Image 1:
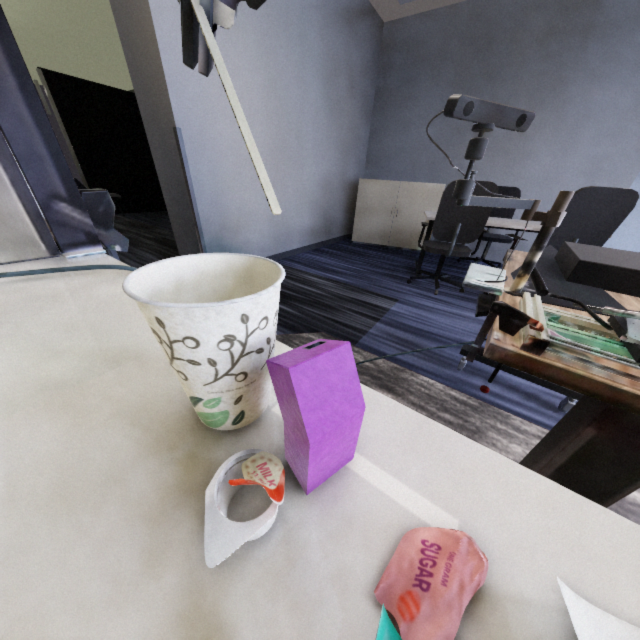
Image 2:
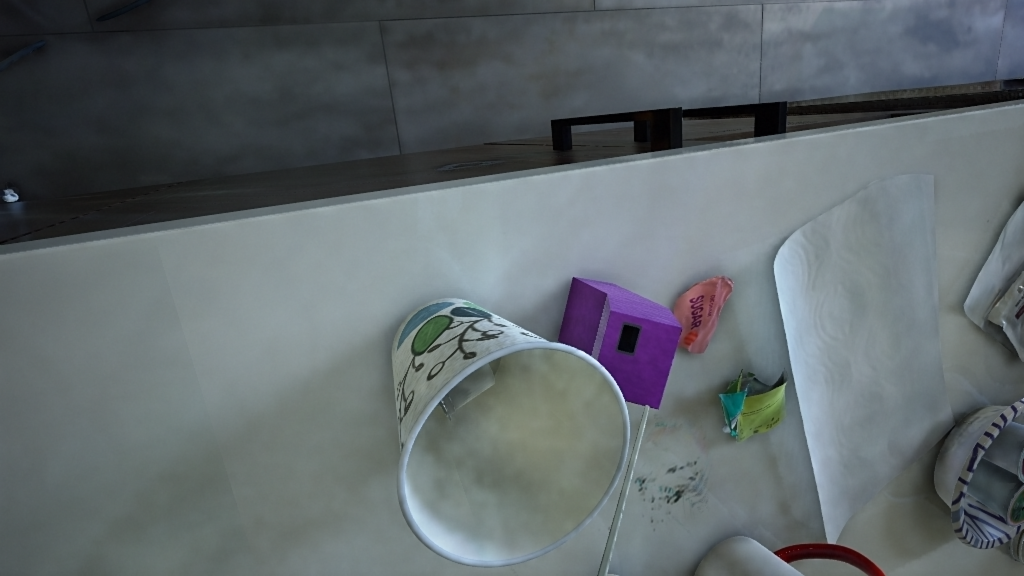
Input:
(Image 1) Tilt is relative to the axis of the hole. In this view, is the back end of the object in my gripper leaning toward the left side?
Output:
Yes

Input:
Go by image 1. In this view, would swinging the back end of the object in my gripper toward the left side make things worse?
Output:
Yes

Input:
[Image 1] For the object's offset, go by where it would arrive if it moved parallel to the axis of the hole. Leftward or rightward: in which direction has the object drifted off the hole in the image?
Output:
Leftward

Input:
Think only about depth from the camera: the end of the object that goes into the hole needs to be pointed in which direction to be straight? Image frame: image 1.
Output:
Away from the camera
